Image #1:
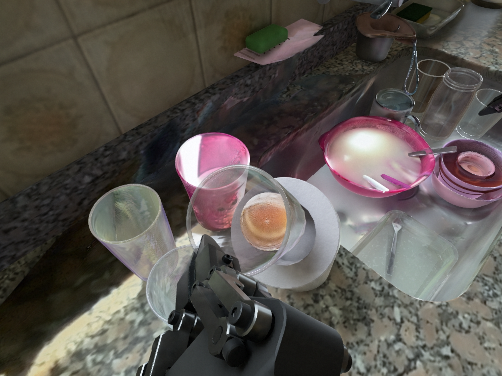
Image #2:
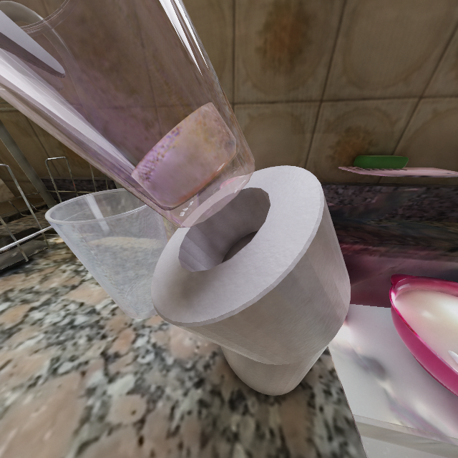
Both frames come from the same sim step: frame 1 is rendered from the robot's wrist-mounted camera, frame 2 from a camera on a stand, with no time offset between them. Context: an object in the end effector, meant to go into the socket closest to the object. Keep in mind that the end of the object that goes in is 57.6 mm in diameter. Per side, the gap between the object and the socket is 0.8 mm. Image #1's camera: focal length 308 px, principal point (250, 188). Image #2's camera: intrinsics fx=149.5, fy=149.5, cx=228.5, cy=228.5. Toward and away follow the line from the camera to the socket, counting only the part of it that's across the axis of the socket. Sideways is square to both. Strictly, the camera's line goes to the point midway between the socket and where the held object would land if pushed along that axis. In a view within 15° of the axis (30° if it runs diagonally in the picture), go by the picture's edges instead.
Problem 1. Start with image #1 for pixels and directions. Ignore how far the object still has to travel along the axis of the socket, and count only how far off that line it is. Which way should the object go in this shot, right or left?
It should go right.

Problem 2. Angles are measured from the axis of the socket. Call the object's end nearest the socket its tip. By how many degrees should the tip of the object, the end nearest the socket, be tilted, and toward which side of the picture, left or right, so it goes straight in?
2° to the left

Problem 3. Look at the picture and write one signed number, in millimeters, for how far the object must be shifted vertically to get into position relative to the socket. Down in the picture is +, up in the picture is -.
+8.6 mm

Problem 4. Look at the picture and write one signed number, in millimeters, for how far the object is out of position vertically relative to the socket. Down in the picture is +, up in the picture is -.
-8.6 mm
